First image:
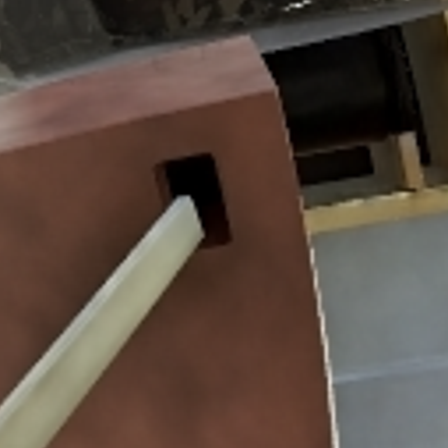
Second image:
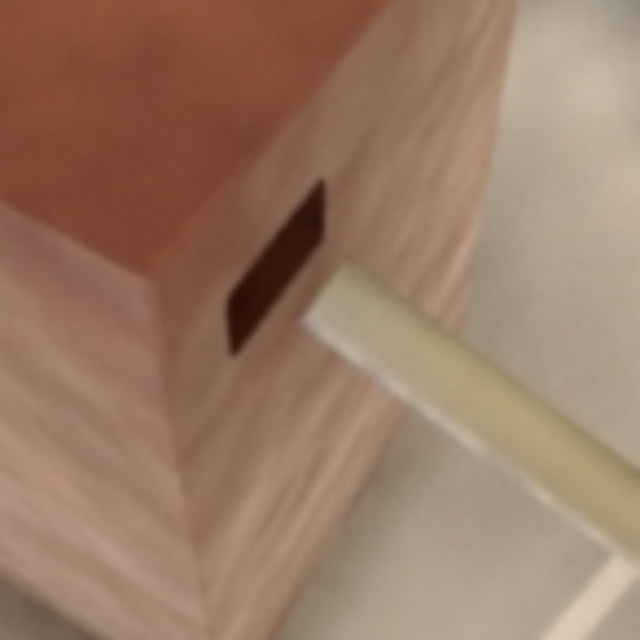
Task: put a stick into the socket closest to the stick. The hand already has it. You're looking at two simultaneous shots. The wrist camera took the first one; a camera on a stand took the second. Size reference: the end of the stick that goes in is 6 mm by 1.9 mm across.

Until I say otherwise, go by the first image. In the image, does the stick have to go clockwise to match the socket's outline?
Yes.

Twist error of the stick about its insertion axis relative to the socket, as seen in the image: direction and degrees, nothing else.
counterclockwise 6°

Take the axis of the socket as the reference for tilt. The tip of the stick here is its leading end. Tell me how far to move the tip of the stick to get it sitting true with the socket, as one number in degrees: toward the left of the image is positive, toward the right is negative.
19°

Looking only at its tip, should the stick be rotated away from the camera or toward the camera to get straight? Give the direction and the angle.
Away from the camera, 8°

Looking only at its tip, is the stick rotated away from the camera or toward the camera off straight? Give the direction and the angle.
Toward the camera, 8°
